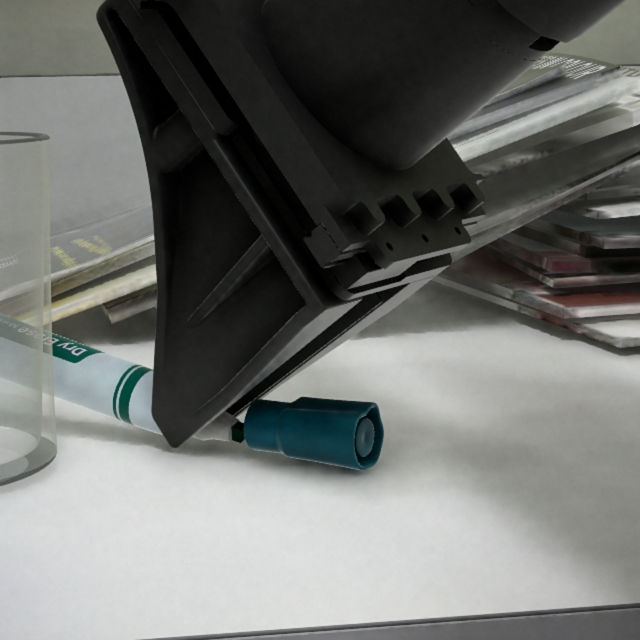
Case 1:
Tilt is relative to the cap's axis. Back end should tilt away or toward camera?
away
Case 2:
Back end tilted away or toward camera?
toward
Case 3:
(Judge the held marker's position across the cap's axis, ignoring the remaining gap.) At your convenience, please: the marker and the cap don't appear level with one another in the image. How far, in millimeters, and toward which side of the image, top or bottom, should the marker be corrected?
Toward the top, 2.8 mm
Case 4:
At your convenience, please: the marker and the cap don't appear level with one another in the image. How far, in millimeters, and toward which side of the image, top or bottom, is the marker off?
Toward the bottom, 2.8 mm
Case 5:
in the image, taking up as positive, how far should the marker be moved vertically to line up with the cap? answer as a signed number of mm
+2.8 mm
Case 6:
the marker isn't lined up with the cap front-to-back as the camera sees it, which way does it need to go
forward, toward the camera
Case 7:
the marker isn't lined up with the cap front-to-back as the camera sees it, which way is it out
back, away from the camera
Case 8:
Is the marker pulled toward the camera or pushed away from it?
pushed
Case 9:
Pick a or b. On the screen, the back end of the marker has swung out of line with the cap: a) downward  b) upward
b
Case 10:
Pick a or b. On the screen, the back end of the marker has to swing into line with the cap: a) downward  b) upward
a
